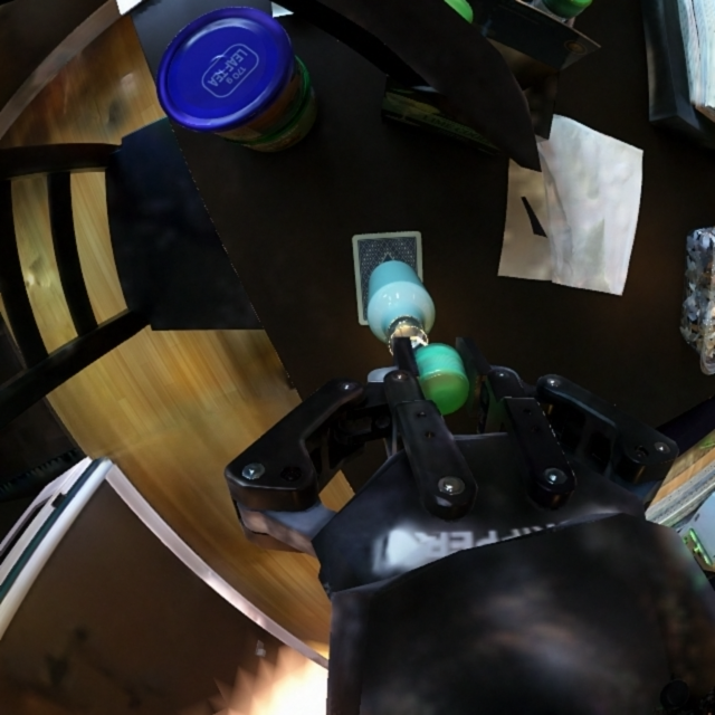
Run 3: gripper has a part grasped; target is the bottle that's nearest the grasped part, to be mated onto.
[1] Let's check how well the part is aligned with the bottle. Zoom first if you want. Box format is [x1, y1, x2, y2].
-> [360, 300, 510, 450]
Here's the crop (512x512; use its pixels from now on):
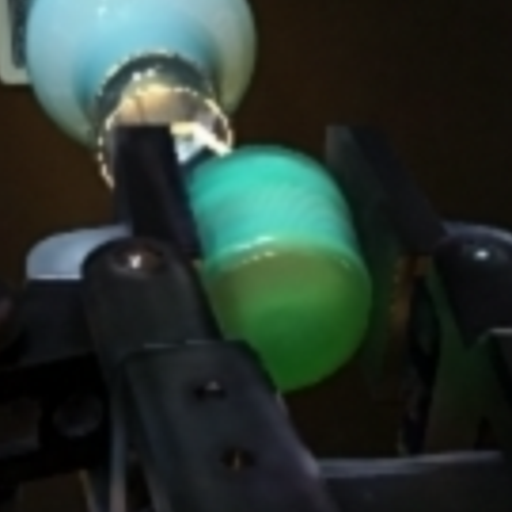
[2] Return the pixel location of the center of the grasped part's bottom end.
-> [253, 228]
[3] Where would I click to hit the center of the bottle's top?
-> [173, 183]
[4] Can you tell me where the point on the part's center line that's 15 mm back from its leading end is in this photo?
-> [271, 295]
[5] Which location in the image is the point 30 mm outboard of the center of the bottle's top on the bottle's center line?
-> [195, 275]
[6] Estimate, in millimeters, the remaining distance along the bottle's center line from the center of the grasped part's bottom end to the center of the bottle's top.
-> 27.3 mm
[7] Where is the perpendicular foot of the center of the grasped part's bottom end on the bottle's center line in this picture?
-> [193, 265]
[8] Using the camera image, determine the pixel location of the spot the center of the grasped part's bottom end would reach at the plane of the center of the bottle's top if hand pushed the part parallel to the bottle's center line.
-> [225, 149]
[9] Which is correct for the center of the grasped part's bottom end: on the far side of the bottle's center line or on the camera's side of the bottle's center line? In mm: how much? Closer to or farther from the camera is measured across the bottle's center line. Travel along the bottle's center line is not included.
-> Camera's side, 2.9 mm
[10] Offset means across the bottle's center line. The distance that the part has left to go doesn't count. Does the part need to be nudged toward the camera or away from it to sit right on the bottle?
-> Away from it
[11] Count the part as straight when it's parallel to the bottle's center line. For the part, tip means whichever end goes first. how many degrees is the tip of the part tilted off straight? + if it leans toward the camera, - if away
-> +8°
